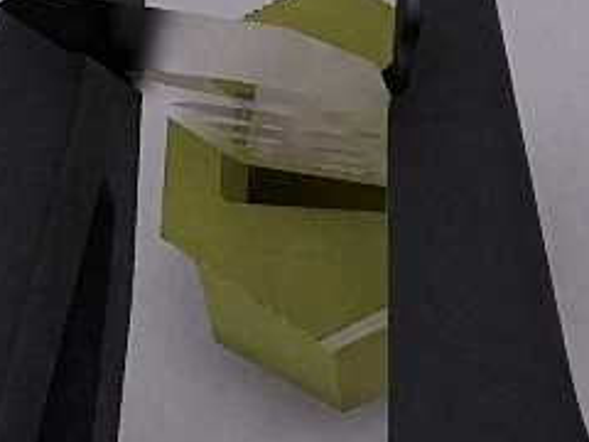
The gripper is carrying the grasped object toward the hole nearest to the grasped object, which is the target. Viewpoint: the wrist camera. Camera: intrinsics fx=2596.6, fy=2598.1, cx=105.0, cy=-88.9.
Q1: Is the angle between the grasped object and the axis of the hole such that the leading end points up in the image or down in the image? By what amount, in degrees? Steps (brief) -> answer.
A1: Leading end at (345, 131)
50 mm back along its center line: (306, 53)
If it were straight, that would be at (313, 46)
The difference has a component of 7.6 px down in the image
At about 15.62 px/mm, that's 7.6 / 15.62 = 0.5 mm
Its back end leans asin(0.5 / 50) = 1° that way, so its leading end points up in the image
Final answer: Up, 1°
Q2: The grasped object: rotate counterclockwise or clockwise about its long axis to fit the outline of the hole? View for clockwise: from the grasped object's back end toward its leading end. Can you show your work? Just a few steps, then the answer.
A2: Across its leading end, its midline runs from (243, 115) to (449, 148)
Matched to the hole, that would run from (242, 125) to (450, 137)
So it's rolled about 6° clockwise
Final answer: Counterclockwise
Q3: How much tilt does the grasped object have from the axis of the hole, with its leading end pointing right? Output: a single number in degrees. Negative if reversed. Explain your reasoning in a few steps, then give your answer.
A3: Leading end at (345, 131)
50 mm back along its center line: (306, 53)
If it were straight, that would be at (313, 46)
The difference has a component of 7.1 px left
At about 15.77 px/mm, that's 7.1 / 15.77 = 0.5 mm
Its back end leans asin(0.5 / 50) = 1° that way, so its leading end points right
Final answer: 1
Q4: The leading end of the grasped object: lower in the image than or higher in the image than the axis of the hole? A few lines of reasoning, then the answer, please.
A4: Leading end at (345, 131), hole at (326, 152)
Gap along the axis ≈ 8.4 mm
Pushed straight in, it lands at (349, 142)
Its miss has a component of 10.0 px up in the image
Scale that way ≈ 11.7 px/mm
Offset = 10.0 / 11.7 = 0.9 mm
Final answer: Higher
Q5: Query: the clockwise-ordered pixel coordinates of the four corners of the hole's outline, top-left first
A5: (225, 91), (434, 103), (429, 215), (218, 201)
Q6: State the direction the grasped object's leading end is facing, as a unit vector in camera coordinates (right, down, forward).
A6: [0.14, 0.18, 0.97]
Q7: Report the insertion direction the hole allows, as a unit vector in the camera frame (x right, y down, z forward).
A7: [0.13, 0.19, 0.97]
